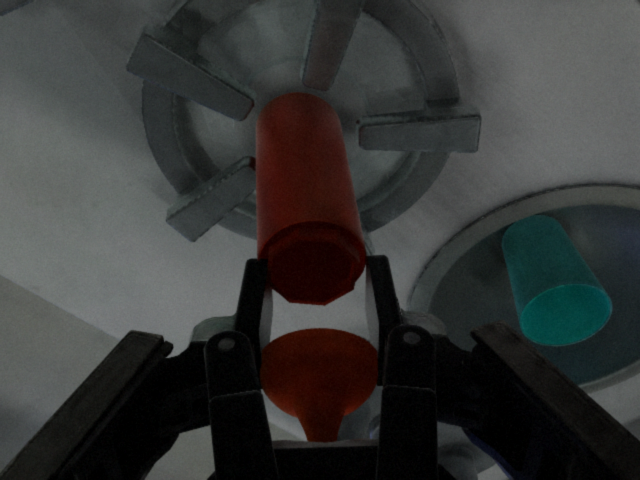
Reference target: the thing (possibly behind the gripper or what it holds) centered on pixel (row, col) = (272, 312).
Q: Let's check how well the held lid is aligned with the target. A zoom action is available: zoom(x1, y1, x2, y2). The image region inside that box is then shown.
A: zoom(140, 170, 450, 480)
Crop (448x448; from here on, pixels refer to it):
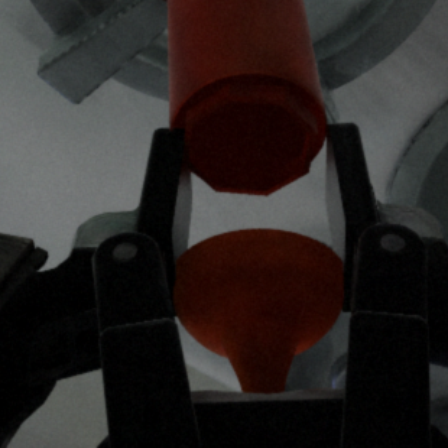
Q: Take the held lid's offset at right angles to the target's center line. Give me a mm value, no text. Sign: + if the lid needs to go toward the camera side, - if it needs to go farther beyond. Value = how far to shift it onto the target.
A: 11
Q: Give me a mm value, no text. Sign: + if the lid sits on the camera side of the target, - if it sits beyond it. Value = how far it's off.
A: -11
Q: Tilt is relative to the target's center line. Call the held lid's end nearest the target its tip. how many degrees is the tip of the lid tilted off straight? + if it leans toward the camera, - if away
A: +5°
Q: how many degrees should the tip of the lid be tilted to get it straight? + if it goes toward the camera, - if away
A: -5°
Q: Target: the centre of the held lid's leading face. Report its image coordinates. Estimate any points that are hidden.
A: [258, 281]
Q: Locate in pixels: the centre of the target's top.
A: [249, 148]
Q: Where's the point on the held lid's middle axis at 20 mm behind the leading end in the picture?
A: [257, 373]
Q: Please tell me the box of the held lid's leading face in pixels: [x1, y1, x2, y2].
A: [168, 226, 348, 330]
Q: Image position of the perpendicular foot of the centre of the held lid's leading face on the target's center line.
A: [249, 243]
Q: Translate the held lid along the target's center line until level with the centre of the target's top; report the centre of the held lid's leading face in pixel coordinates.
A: [257, 185]
